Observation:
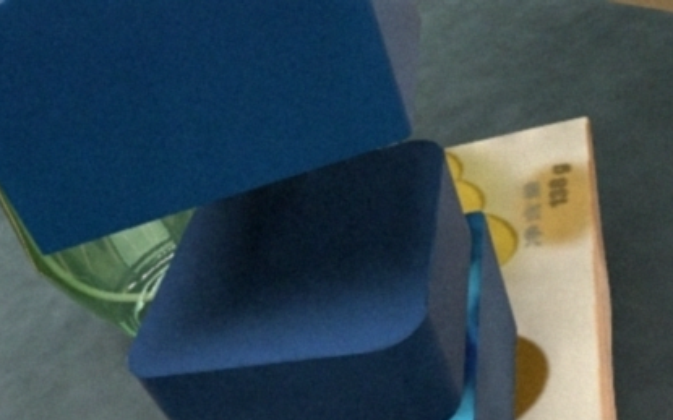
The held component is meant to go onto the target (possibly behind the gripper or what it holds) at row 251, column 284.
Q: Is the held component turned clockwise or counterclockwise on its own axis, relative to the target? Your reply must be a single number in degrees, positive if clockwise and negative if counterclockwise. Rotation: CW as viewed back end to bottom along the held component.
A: -6

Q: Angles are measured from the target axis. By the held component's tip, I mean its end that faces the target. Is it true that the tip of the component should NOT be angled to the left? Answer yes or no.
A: yes

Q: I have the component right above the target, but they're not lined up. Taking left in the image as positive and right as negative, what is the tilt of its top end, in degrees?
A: -3°

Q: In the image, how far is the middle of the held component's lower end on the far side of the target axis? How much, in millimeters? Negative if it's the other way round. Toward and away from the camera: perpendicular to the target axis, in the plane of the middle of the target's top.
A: 8

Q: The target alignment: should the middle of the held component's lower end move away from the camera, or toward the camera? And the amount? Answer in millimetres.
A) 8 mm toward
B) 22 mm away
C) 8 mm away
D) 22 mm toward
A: A

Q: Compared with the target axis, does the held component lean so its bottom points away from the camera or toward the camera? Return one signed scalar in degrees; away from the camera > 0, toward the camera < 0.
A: -9

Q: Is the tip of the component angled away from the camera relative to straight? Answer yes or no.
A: no
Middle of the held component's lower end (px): (246, 128)
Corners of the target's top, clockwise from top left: (199, 194), (447, 129), (424, 344), (112, 380)
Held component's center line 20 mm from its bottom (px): (201, 23)
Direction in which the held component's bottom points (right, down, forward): [0.41, 0.79, 0.45]
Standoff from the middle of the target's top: 23 mm
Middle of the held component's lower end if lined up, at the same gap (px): (234, 155)
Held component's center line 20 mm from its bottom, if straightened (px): (197, 29)
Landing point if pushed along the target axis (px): (293, 222)
